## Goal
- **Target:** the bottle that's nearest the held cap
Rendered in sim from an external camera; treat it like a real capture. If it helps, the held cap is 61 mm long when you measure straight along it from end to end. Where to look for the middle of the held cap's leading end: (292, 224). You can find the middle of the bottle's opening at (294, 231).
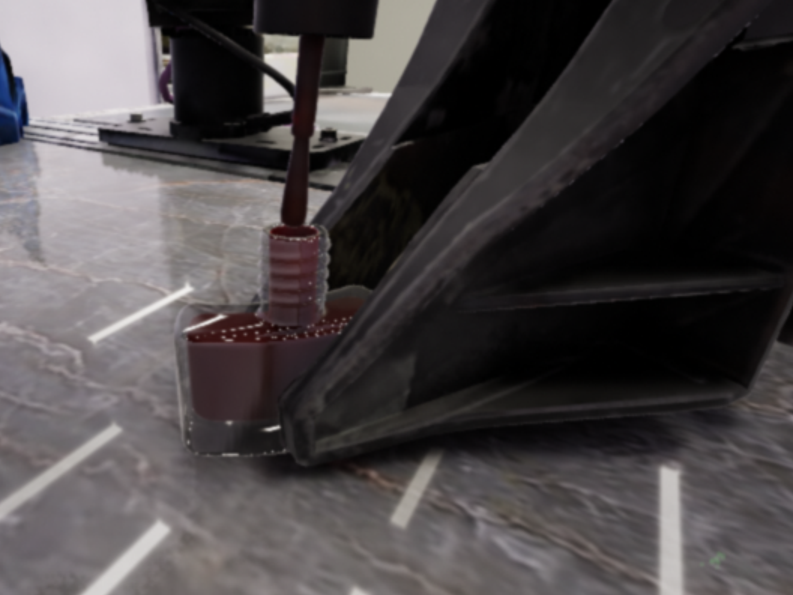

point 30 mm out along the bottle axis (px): (302, 14)
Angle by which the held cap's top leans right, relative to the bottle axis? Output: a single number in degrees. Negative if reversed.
3
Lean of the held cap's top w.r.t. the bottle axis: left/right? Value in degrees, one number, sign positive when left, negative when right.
-3
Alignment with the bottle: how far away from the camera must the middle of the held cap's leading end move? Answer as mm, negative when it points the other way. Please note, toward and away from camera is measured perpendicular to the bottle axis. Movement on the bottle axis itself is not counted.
4.6
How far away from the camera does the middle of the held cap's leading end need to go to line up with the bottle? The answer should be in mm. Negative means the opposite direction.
4.6
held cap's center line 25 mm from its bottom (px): (311, 35)
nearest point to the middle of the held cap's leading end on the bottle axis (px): (294, 215)
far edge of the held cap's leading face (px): (292, 220)
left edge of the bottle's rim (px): (271, 230)
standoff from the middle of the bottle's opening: 2.6 mm
